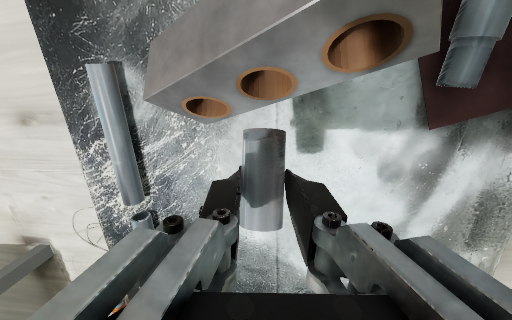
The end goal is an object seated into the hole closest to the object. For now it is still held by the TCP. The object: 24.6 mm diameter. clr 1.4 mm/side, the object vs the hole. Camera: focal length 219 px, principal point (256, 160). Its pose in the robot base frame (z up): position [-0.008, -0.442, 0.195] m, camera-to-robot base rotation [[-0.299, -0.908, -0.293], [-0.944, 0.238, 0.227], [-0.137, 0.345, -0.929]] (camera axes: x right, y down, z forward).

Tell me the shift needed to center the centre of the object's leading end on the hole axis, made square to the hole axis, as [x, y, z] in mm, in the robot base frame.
[6.5, -3.6, 11.3]
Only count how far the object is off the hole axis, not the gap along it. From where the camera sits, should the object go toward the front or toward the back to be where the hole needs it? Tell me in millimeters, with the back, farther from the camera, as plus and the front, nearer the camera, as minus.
-14 mm
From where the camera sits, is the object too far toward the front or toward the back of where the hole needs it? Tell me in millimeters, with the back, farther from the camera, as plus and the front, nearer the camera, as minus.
+14 mm
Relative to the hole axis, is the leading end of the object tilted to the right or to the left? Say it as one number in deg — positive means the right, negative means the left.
1
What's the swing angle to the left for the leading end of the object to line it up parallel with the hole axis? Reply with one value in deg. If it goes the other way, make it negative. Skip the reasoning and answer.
1
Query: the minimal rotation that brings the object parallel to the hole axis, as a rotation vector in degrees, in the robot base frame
[4, 10, 2]
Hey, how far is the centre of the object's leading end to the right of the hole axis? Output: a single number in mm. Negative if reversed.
0
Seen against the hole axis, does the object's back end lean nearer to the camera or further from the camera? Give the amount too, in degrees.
Further, 11°
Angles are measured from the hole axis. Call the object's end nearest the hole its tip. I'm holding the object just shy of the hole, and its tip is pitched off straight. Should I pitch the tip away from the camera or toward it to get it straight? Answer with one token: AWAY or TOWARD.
AWAY
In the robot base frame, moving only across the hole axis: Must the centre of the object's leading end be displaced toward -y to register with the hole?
Yes
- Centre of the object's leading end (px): (264, 131)
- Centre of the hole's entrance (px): (266, 85)
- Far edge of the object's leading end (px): (264, 134)
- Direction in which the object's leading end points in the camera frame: [0.04, -1.00, 0.02]
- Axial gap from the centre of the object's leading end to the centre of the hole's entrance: 21 mm
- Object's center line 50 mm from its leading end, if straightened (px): (263, 222)
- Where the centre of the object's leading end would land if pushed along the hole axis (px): (265, 98)
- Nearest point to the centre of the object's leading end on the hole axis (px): (265, 122)
